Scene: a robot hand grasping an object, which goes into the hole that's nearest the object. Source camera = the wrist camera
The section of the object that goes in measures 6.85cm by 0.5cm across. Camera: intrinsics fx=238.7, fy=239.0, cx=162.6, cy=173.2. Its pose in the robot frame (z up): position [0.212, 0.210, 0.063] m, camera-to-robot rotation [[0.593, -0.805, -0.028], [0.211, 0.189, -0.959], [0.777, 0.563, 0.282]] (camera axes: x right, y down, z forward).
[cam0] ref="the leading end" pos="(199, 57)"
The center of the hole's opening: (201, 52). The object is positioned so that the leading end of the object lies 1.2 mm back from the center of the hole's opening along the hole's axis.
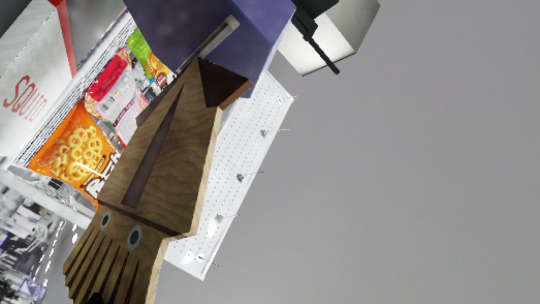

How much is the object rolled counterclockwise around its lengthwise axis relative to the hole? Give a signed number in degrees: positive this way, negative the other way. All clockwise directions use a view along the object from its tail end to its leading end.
-12
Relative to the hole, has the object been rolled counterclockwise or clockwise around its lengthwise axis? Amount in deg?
clockwise, 12 degrees
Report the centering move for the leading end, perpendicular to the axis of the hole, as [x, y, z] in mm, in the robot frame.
[1.1, 4.5, -1.5]
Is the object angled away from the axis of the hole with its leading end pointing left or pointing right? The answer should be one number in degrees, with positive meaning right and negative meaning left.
-8
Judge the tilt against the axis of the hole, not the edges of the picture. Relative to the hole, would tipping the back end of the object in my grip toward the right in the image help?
No
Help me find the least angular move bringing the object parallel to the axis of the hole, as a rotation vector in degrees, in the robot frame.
[-2, -8, 3]
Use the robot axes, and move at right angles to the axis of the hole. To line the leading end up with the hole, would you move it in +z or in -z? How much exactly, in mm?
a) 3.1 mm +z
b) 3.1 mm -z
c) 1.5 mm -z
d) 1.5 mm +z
c
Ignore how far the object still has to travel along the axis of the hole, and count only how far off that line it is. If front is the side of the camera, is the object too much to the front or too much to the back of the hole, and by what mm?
Too much to the back, 4.8 mm.
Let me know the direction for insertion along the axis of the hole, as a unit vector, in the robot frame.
[0.97, -0.24, 0.00]
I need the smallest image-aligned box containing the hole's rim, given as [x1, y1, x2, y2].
[178, 21, 233, 73]
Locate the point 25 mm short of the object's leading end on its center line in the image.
(187, 83)
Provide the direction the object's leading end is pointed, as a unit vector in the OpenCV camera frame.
[0.39, -0.89, 0.21]
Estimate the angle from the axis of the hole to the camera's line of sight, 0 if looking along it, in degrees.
52 degrees
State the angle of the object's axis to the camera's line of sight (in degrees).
51 degrees
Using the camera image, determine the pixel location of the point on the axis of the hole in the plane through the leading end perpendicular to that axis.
(200, 53)
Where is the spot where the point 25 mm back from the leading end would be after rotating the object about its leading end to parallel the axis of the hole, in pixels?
(182, 81)
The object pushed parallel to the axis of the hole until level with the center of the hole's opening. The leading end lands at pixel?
(199, 56)
